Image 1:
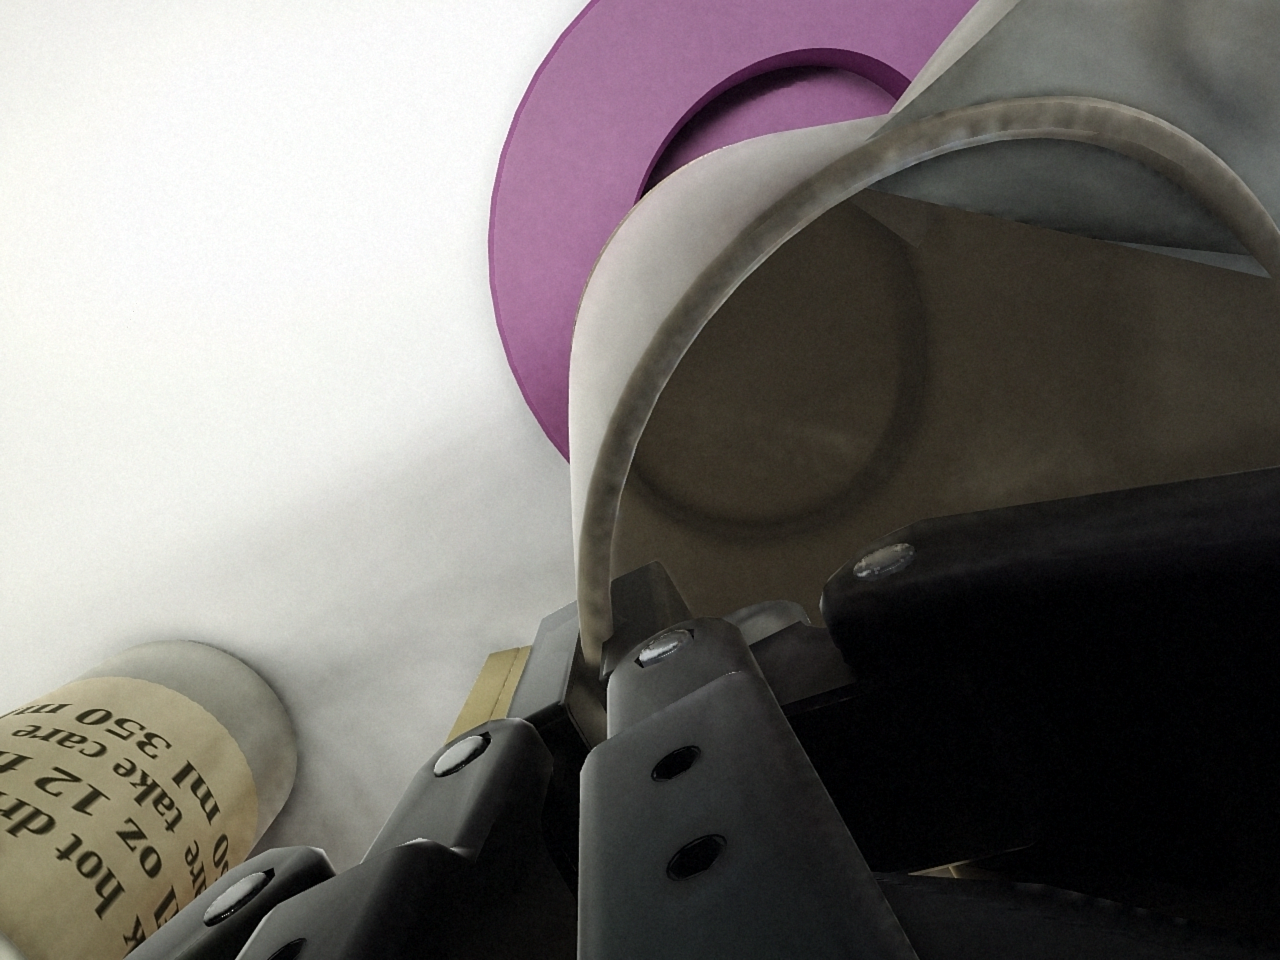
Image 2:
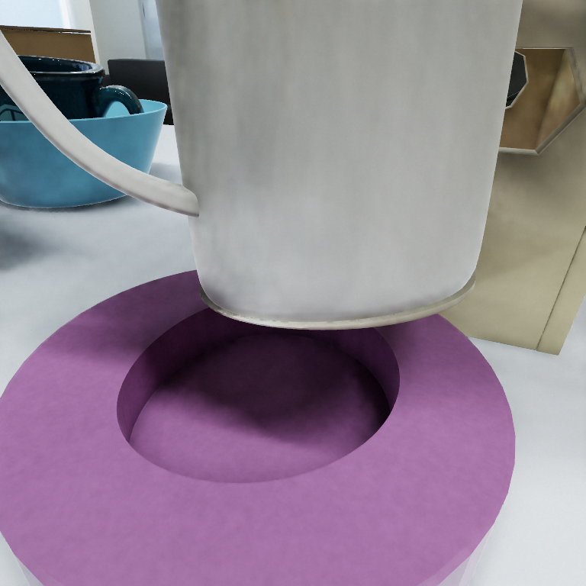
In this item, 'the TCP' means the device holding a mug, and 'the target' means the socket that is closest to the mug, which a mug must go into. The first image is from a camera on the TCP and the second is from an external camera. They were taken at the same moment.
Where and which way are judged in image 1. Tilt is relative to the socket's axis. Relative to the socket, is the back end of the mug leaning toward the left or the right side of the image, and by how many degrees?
Toward the right side, 8 degrees
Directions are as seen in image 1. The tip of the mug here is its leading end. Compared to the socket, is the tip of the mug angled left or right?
Left.
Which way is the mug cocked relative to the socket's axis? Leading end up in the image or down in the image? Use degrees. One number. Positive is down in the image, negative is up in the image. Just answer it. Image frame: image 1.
-7
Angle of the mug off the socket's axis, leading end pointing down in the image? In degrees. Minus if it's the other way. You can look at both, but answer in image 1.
-7
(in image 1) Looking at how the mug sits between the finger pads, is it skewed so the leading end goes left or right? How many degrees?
left, 1°
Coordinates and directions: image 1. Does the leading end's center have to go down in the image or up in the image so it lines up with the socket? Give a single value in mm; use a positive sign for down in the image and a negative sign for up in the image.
-20
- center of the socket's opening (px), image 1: (809, 258)
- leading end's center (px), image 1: (763, 357)
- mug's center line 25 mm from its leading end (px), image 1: (795, 386)
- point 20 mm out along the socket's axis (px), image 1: (823, 257)
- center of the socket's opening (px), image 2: (260, 363)
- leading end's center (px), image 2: (332, 274)
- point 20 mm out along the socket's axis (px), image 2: (260, 307)
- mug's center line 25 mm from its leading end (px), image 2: (332, 189)
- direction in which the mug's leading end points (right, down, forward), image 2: [0.02, 0.94, 0.33]
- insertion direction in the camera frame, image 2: [-0.03, 0.87, 0.49]
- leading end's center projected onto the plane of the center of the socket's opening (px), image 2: (326, 345)
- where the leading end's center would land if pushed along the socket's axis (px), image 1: (753, 347)
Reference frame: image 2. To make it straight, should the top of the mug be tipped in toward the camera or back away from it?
It should be tipped 10 degrees in toward the camera.
